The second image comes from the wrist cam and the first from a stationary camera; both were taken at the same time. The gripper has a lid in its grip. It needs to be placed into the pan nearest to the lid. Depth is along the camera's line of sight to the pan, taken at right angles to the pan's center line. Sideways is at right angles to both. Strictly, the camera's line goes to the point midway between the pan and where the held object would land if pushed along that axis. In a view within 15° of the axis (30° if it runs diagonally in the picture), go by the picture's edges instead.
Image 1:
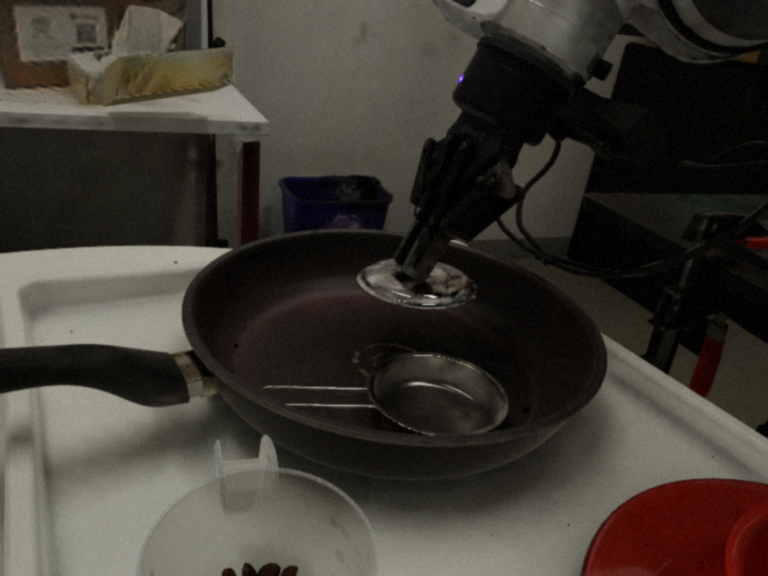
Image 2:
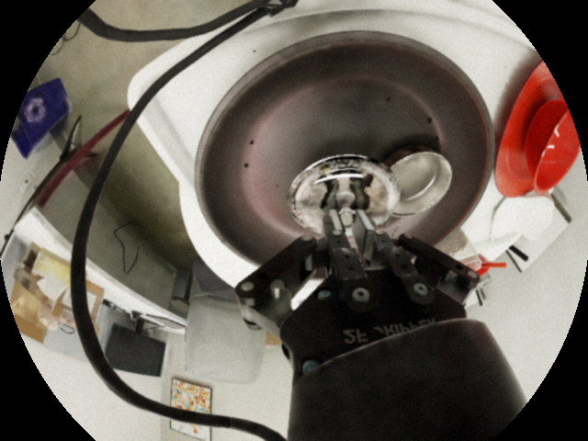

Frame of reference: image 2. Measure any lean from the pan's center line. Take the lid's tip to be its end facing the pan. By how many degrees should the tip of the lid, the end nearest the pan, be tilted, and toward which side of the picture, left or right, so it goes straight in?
4.3° to the left

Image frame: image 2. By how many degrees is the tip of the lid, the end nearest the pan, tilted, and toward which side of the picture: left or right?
4.3° to the right

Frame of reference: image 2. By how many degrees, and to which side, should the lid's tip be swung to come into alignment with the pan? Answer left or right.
4.3 degrees, left

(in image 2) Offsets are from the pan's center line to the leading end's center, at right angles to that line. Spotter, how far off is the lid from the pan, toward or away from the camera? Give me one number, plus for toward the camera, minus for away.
+30.0 mm

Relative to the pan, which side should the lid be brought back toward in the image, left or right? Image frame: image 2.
Right

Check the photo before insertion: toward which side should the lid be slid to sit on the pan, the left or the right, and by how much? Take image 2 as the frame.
The right, 12.7 mm

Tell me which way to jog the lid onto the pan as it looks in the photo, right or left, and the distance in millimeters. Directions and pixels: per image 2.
Right, 12.7 millimeters
